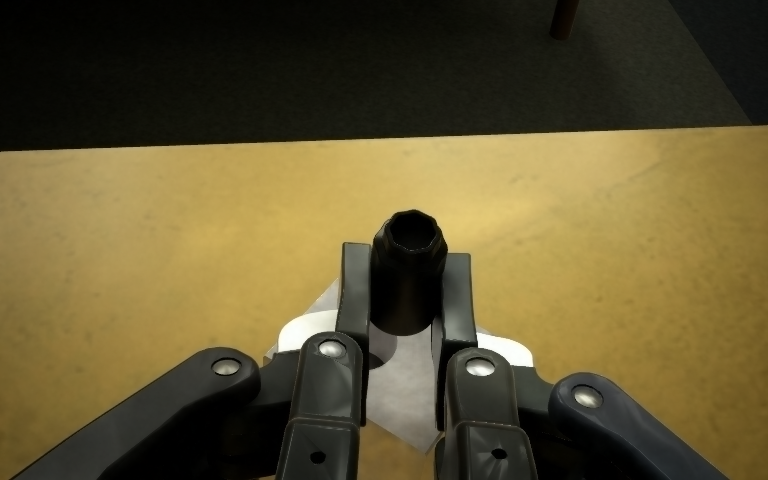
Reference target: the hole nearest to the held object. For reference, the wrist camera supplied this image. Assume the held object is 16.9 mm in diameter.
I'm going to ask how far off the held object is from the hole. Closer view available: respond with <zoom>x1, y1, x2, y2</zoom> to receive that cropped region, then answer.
<zoom>200, 160, 510, 470</zoom>
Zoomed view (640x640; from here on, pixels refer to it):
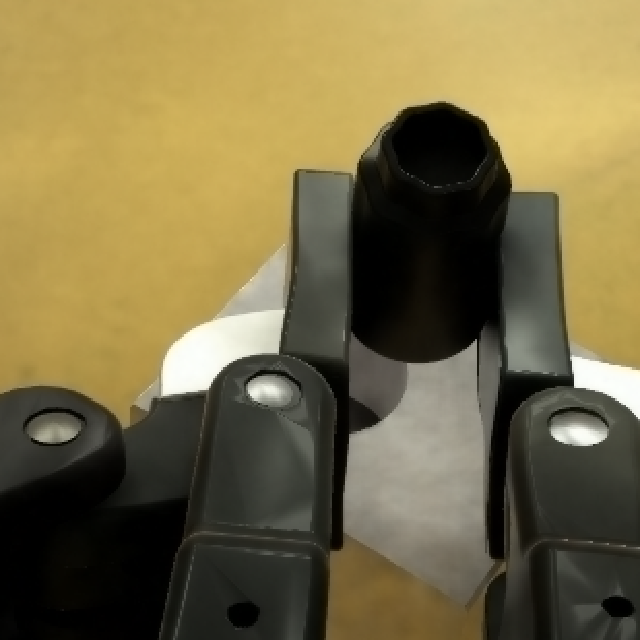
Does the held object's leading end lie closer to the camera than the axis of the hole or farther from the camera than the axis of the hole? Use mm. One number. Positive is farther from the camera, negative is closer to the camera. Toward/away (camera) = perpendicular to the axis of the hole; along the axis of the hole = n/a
-4.3
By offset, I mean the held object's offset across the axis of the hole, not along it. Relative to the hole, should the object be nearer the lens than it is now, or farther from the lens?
Farther
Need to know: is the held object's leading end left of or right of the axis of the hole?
Right
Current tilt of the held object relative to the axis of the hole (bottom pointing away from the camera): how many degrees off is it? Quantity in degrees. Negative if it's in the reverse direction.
7.9
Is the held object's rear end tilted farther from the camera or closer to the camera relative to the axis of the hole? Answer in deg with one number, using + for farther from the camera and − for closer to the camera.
-7.9
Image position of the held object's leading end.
(414,298)
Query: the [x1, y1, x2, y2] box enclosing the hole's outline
[249, 307, 407, 435]
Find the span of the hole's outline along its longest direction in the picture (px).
158
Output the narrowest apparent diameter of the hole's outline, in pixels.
127
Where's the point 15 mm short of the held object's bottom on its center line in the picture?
(426,225)
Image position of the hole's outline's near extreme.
(318,434)
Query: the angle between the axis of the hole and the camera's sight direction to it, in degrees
37.1
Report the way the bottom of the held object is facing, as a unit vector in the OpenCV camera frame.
[-0.07, 0.58, 0.81]
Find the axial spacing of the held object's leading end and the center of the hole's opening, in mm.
20.9
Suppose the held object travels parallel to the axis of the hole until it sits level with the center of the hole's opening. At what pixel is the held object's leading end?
(395,408)
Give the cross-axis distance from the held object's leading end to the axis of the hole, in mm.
9.6
